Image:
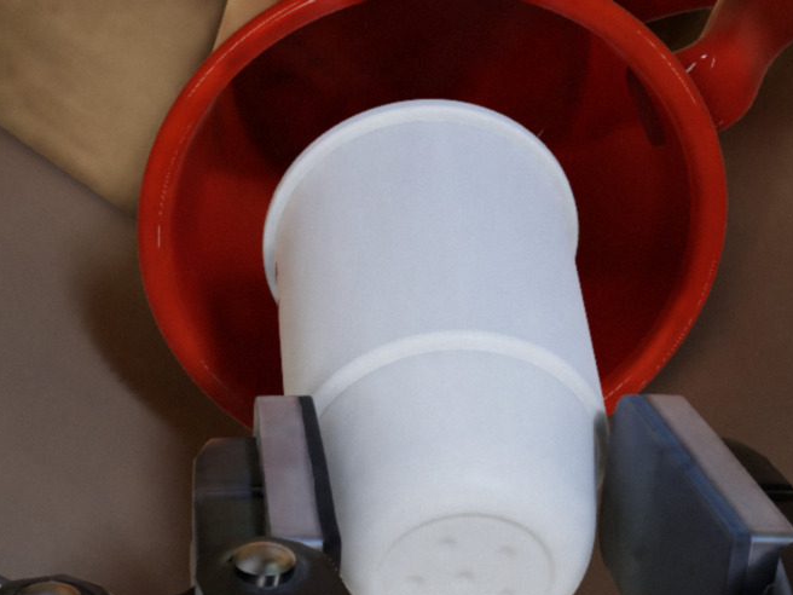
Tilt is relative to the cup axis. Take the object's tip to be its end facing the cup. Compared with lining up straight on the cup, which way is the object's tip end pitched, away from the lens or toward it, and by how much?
Toward the lens, 2.5°
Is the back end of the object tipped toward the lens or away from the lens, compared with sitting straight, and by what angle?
Away from the lens, 2.5°
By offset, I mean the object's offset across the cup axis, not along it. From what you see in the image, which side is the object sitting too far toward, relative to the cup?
The left
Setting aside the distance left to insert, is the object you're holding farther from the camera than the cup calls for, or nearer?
Nearer
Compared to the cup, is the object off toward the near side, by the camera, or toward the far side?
Toward the near side, 7.5 mm.
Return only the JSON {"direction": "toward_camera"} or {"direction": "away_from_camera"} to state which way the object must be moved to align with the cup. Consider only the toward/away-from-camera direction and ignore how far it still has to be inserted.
{"direction": "away_from_camera"}
